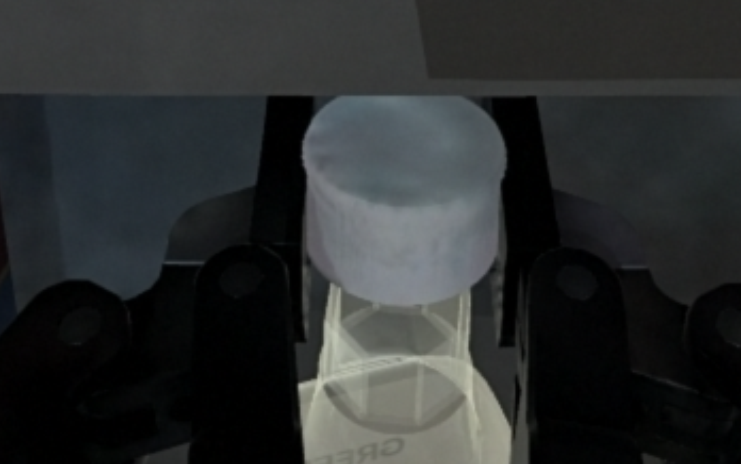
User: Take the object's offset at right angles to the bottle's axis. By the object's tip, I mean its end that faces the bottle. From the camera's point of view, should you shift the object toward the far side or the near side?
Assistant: The far side
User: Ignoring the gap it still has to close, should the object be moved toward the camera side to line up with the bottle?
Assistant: No
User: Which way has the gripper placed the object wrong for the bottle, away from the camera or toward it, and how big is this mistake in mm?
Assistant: Toward the camera, 4 mm.
